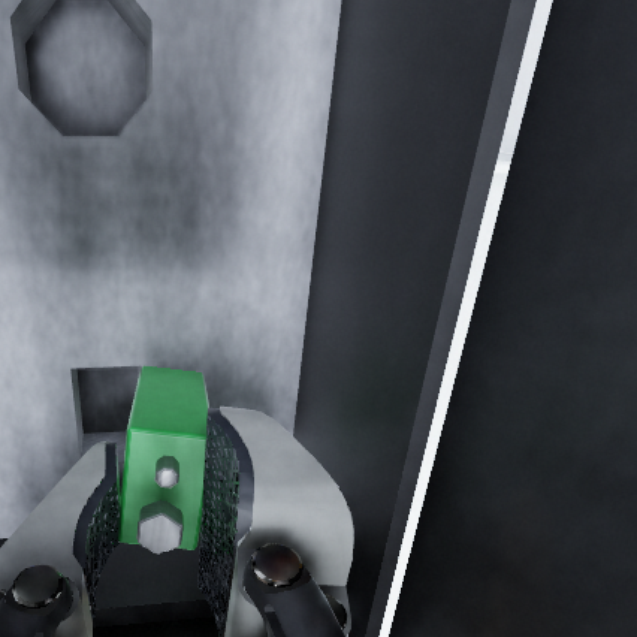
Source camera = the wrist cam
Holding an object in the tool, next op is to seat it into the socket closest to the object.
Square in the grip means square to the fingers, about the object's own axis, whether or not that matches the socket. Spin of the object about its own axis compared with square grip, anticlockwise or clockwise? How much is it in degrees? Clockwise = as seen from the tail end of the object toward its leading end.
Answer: Clockwise, 7 degrees
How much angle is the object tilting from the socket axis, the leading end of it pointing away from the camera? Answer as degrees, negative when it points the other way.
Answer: +3
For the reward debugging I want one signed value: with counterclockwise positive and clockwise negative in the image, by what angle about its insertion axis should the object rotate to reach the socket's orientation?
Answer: 7°
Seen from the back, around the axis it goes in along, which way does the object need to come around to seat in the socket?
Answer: Counterclockwise
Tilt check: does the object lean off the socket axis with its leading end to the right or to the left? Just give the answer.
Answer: Right
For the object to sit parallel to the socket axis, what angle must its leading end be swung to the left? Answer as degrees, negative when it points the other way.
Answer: +7
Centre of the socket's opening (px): (109, 416)
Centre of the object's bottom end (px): (167, 414)
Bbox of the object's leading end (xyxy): [132, 364, 204, 461]
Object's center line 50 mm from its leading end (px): (163, 494)
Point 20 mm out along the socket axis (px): (110, 444)
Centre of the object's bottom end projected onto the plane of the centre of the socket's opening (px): (166, 411)
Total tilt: 7 degrees
